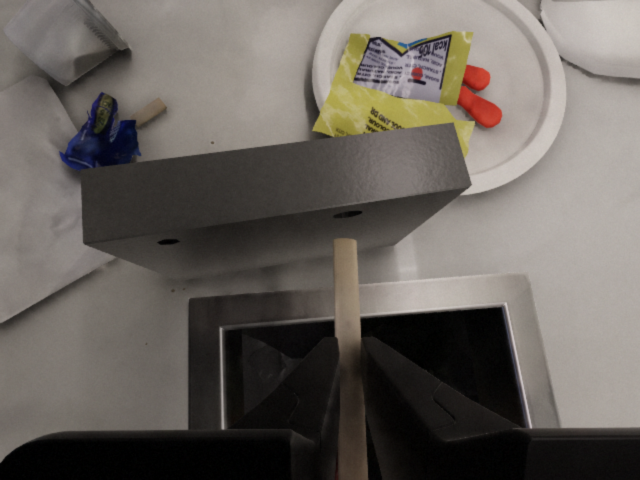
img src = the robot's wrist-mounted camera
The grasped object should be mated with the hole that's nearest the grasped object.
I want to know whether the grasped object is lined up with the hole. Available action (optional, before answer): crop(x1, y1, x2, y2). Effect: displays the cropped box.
crop(250, 150, 430, 330)
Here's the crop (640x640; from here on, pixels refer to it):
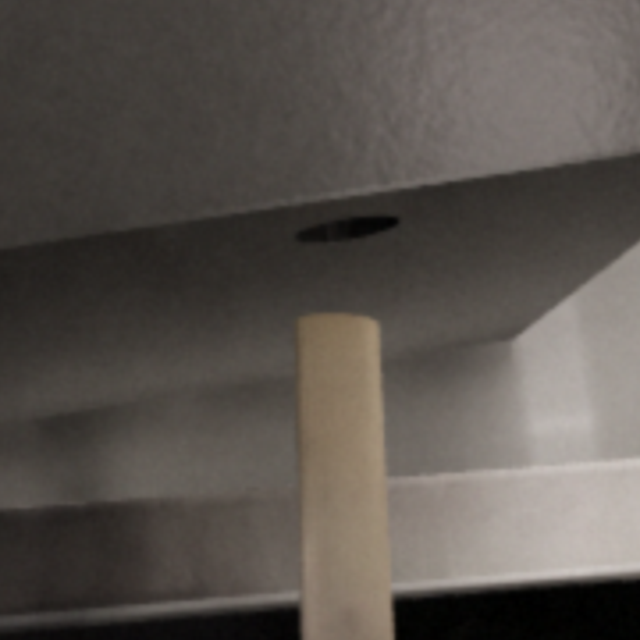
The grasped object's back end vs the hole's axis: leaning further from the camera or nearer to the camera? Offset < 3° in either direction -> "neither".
Nearer
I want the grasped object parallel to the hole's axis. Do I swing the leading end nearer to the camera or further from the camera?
Nearer
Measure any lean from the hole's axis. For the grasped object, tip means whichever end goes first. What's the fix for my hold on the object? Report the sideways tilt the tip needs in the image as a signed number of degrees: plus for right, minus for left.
-8.6°
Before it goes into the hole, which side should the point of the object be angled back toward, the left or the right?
It should be angled back toward the left.
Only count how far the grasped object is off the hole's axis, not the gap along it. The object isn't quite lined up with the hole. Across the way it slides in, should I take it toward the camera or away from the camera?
toward
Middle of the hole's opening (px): x=347, y=229
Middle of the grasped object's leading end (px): x=336, y=323
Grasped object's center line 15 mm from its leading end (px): x=341, y=473
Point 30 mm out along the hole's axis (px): x=412, y=541
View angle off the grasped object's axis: 69.1°
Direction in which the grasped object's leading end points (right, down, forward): [-0.01, -0.93, 0.36]
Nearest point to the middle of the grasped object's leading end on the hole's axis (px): x=363, y=309
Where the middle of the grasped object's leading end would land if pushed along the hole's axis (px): x=320, y=245
